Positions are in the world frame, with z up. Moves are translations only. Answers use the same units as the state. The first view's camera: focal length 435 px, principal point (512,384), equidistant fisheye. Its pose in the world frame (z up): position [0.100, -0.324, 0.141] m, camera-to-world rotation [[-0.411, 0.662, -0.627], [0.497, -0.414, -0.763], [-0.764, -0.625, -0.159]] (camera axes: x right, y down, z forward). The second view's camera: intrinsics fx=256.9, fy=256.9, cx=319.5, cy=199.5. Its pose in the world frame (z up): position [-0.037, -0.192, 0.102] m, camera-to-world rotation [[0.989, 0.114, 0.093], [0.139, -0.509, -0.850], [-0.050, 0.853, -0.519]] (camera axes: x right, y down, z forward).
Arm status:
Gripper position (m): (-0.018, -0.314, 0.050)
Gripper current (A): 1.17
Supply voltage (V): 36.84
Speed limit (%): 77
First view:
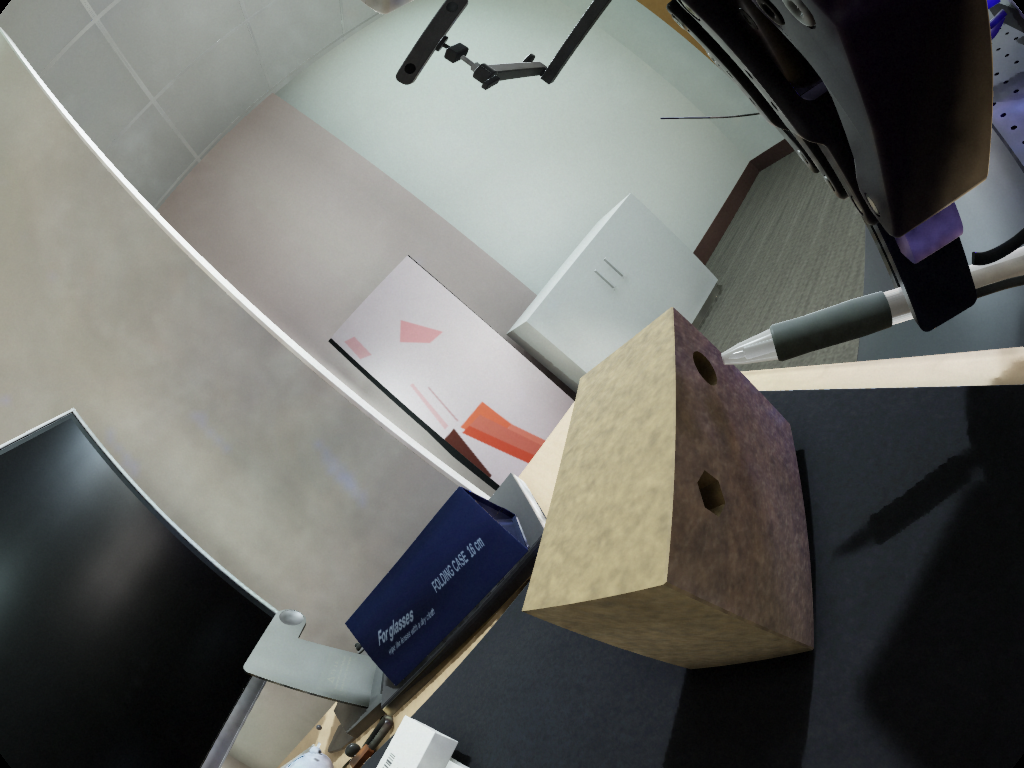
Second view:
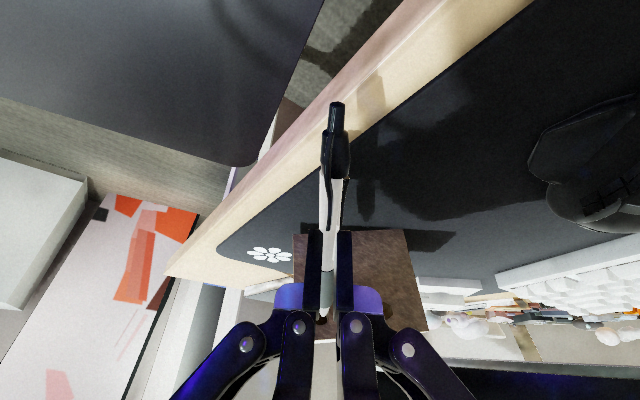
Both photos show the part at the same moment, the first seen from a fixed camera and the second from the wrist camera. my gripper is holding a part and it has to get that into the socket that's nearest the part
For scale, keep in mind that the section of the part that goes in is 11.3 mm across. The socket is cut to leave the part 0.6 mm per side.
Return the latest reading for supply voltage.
36.84 V

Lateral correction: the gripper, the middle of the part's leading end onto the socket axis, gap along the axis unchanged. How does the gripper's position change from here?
(-0.002, 0.000, 0.000)

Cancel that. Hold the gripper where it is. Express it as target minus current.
(0.000, 0.000, 0.000)
